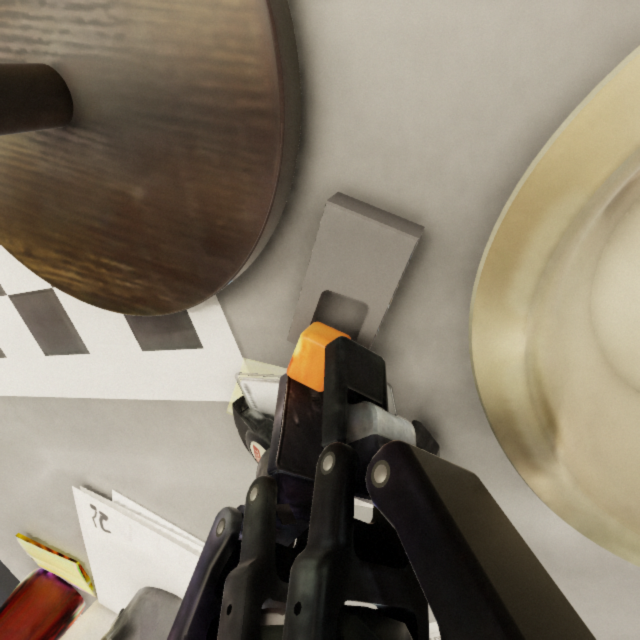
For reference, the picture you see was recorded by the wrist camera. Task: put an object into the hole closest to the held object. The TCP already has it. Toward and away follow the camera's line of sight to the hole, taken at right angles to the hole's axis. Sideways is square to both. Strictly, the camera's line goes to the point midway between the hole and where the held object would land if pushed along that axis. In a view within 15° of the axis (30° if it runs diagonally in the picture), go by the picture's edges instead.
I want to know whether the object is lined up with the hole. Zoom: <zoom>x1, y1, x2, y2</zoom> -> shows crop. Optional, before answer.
<zoom>250, 290, 410, 450</zoom>
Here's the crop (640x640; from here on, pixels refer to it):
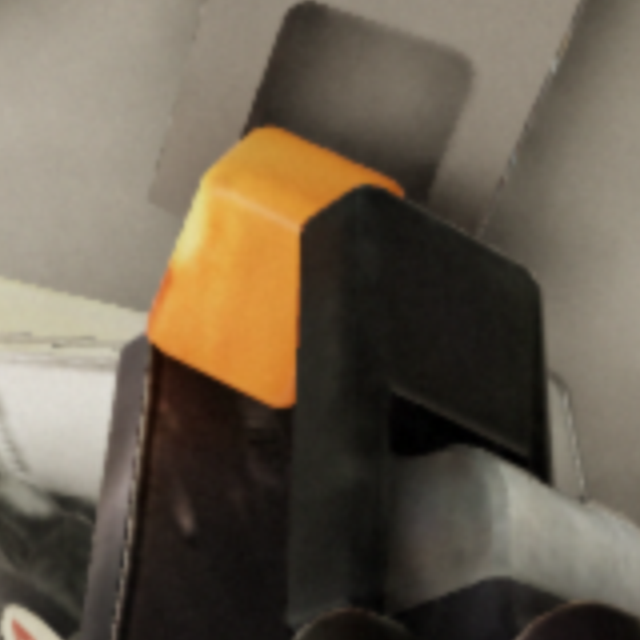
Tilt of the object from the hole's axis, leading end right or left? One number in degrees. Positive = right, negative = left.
9
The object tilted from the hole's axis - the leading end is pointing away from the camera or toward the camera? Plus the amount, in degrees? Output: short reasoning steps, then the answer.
If it were straight, the object would be seen about 40° from end-on
It's seen about 37° from end-on
Its tail end leans 40 - 37 = 3° toward the camera, so its leading end points away from the camera
Answer: Away, 3°
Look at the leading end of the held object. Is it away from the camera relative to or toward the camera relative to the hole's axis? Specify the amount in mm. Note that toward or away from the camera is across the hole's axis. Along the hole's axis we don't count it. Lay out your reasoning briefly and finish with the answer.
Leading end at (302, 235), hole at (346, 128)
Gap along the axis ≈ 2.5 mm
Pushed straight in, it lands at (312, 221)
Its miss has a component of 96.6 px away from the camera
Scale that way ≈ 8.66 px/mm
Offset = 96.6 / 8.66 = 11.2 mm
Answer: Away, 11.2 mm
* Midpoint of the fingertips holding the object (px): (328, 312)
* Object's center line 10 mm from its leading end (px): (252, 282)
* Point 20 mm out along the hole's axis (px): (265, 250)
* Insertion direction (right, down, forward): [0.36, -0.49, 0.80]
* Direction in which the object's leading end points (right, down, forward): [0.45, -0.35, 0.82]
